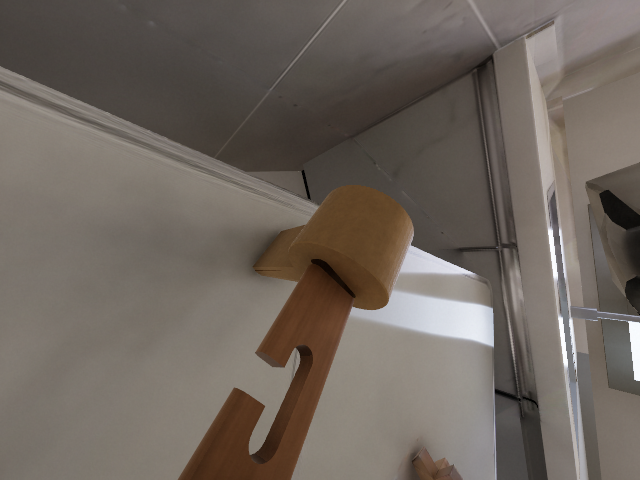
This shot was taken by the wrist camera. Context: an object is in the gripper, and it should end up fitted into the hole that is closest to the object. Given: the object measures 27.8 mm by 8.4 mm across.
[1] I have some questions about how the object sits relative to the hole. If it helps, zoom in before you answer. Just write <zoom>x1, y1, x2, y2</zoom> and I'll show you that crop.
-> <zoom>140, 140, 480, 480</zoom>
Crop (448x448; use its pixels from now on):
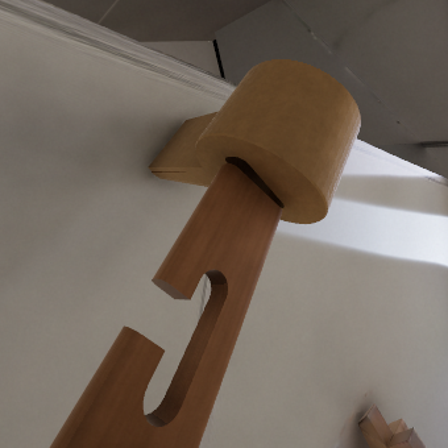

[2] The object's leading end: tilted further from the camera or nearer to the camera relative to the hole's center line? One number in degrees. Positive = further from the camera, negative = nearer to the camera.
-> 13

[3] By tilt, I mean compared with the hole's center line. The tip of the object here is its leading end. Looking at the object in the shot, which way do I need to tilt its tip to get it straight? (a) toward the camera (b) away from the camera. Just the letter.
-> a

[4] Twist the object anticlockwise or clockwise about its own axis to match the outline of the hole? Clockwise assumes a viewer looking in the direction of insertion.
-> Clockwise

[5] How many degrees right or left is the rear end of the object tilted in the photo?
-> 3° right.

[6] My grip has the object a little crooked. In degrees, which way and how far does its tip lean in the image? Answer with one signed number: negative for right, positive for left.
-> 3°
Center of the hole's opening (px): (255, 183)
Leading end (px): (251, 190)
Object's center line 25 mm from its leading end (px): (221, 255)
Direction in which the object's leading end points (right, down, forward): [0.39, -0.62, 0.68]
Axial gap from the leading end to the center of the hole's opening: 3.8 mm
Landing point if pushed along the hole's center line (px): (256, 182)
